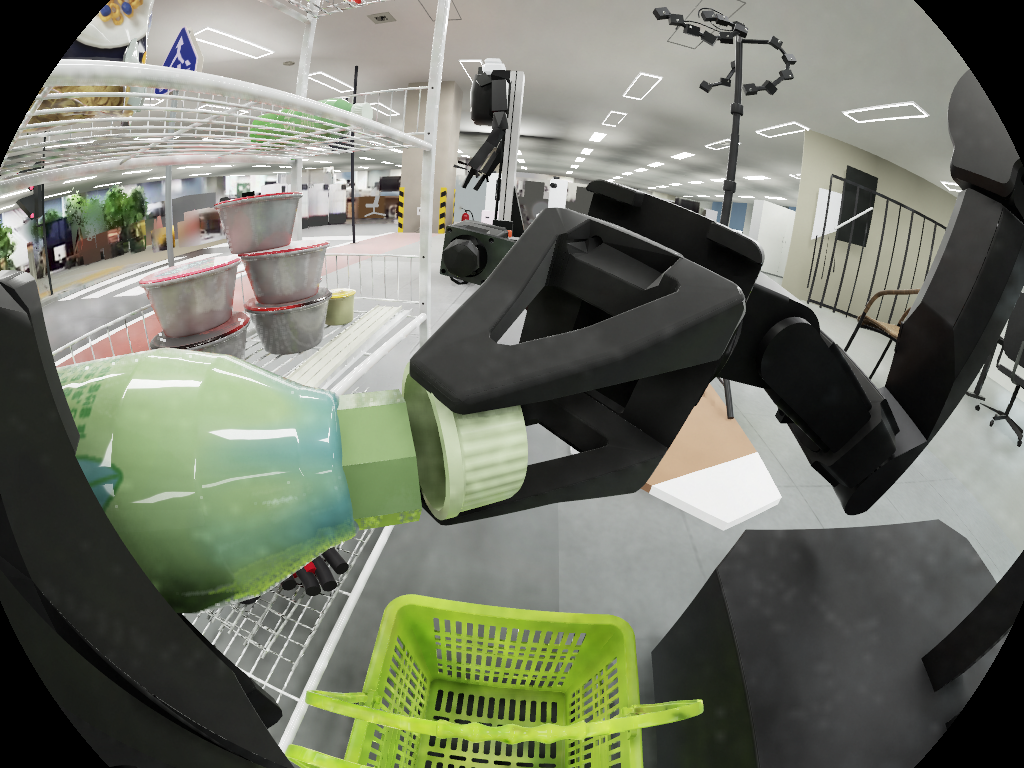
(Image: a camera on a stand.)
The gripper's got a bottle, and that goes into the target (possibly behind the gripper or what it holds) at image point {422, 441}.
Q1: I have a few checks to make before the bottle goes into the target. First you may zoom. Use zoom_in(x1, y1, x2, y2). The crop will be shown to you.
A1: zoom_in(0, 90, 630, 720)
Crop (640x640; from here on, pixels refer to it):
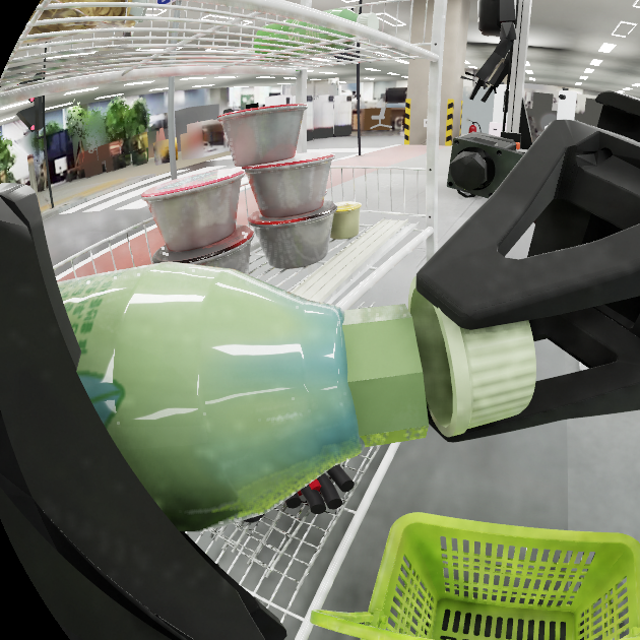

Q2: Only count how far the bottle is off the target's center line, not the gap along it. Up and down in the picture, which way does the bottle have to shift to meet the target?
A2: Up

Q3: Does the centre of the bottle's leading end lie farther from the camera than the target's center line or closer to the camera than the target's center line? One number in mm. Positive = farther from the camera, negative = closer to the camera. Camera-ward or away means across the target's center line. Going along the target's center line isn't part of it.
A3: 1.2

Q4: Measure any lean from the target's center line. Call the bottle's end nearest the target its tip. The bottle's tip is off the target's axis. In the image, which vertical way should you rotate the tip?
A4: Up

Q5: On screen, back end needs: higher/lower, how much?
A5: Lower, 3.4°

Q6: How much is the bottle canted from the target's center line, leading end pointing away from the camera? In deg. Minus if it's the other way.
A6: -4.7

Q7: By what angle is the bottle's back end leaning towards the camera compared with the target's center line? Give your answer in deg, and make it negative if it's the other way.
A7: -4.7

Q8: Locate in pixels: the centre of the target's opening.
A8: x=429, y=357

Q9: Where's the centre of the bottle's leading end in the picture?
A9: x=414, y=371

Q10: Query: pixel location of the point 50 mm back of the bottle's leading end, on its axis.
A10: x=182, y=397

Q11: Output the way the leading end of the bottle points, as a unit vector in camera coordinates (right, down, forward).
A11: [0.92, -0.10, 0.38]

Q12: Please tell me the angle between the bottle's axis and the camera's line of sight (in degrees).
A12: 84.5°

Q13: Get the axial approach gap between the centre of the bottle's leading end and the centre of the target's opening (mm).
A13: 3.2 mm

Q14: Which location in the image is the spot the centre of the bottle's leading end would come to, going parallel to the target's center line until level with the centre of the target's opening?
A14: x=430, y=367

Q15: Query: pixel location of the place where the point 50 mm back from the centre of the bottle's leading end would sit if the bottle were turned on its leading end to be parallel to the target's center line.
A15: x=176, y=413

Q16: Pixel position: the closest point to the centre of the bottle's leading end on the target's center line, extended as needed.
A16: x=413, y=360
